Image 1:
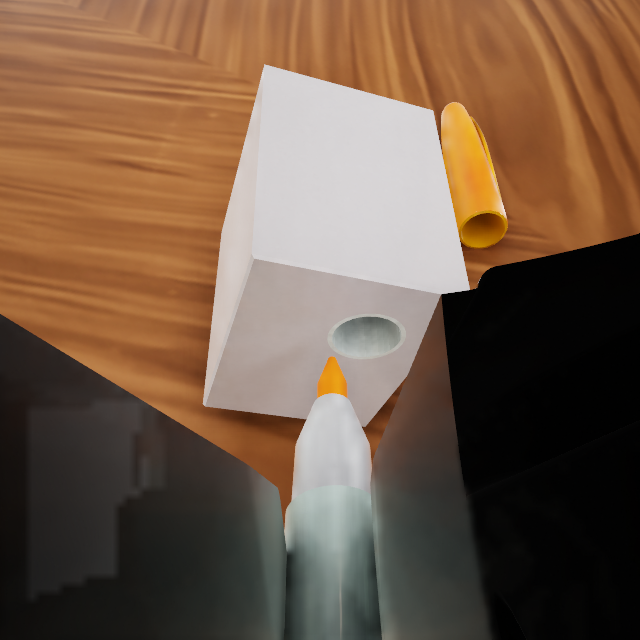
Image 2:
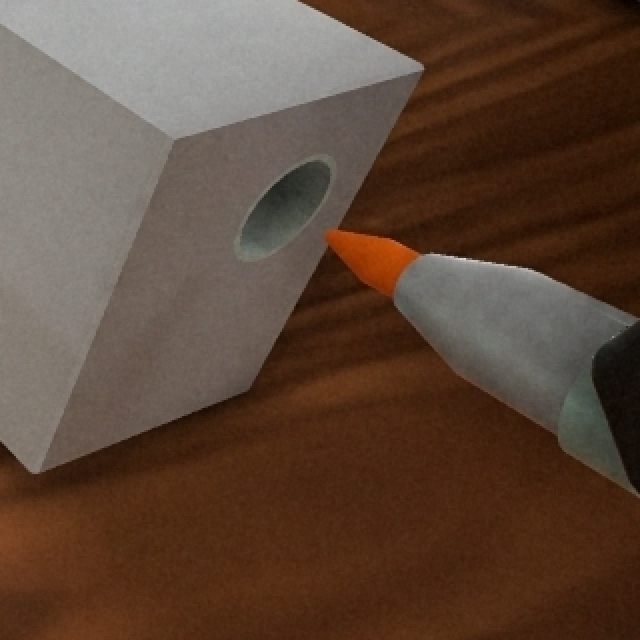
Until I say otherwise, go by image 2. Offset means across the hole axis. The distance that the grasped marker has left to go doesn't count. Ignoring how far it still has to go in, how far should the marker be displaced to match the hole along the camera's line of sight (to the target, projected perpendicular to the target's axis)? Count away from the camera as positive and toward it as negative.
+10.0 mm
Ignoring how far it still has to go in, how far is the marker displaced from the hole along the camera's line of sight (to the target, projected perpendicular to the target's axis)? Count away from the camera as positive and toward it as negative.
-10.0 mm
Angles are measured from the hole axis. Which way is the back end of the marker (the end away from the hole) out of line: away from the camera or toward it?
Toward it
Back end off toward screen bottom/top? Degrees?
Toward screen top, 4.9°
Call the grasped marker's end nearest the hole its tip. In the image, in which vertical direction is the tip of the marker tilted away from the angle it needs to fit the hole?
Down
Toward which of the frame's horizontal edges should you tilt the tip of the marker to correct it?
Toward the top edge
